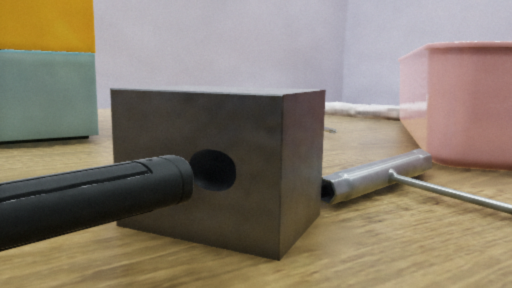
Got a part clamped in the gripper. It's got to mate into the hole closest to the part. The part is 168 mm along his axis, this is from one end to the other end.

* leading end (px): (179, 178)
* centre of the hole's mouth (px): (211, 170)
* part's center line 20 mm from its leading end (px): (121, 190)
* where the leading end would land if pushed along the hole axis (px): (211, 165)
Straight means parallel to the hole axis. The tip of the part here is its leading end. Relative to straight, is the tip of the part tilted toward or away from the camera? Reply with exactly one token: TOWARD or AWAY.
TOWARD
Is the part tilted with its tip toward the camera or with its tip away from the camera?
It's tilted 13° with its tip toward the camera.
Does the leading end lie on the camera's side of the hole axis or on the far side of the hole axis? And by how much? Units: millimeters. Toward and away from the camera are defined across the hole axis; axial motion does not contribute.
0.7 mm to the camera's side
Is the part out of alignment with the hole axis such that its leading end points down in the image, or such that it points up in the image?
down
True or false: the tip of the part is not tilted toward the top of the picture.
True
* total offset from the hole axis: 1.8 mm
